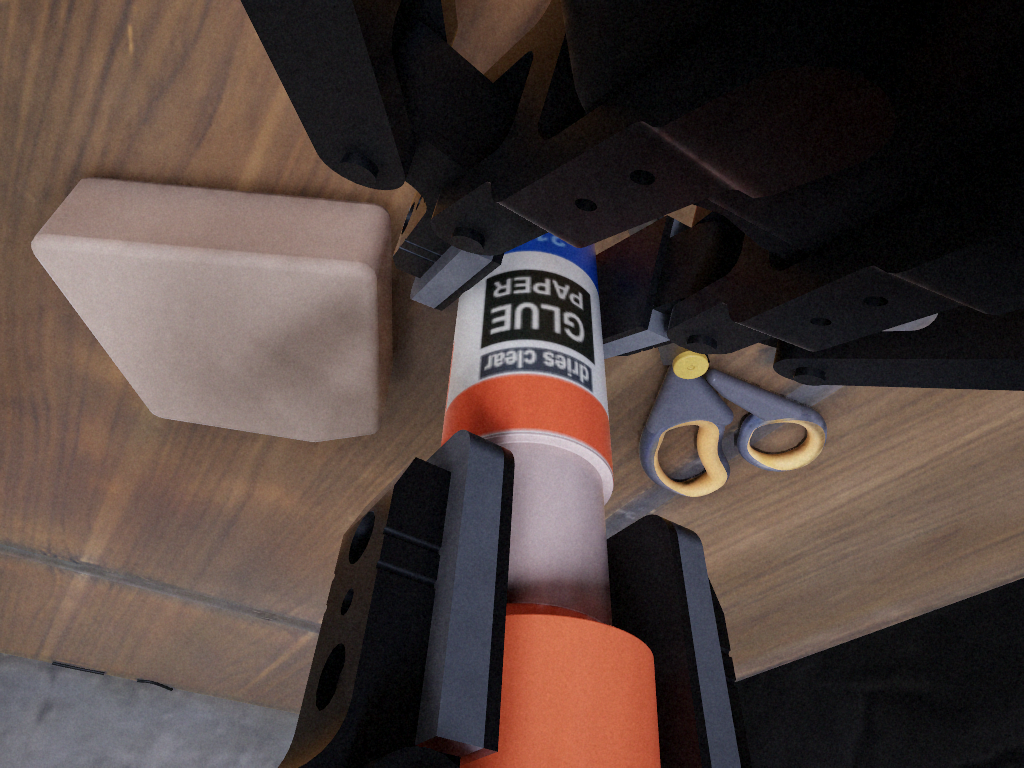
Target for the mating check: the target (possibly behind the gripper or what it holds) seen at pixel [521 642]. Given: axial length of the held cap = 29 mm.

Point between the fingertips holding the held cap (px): (546, 550)
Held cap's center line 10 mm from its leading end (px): (541, 744)
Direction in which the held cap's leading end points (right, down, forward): [0.06, -0.75, 0.66]
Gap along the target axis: 0.28 cm
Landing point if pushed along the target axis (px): (544, 635)
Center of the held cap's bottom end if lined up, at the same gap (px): (521, 663)
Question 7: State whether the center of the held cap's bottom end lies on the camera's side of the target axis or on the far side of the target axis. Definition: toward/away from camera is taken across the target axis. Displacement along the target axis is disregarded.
Camera's side
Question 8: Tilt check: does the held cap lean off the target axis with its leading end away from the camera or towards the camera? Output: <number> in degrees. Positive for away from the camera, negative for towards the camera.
-1
